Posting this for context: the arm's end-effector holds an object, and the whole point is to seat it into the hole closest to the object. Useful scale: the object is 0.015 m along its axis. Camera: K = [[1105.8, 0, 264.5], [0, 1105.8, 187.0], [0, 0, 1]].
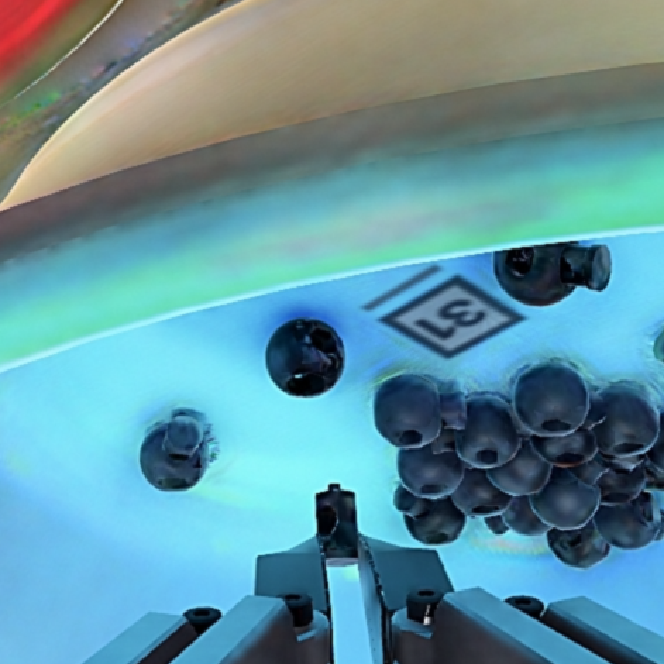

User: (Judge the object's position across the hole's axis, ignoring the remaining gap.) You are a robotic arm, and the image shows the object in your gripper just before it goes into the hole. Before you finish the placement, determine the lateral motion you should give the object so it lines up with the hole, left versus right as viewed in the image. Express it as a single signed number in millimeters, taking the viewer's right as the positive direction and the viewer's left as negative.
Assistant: -5 mm

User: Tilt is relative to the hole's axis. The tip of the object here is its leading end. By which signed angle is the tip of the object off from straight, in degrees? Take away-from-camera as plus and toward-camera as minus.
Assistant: -12°

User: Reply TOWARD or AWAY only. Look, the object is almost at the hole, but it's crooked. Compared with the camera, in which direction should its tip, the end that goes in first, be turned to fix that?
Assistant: AWAY

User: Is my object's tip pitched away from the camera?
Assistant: No.

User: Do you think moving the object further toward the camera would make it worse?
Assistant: Yes

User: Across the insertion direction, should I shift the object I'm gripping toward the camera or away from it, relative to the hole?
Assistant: I should shift it away from the camera.
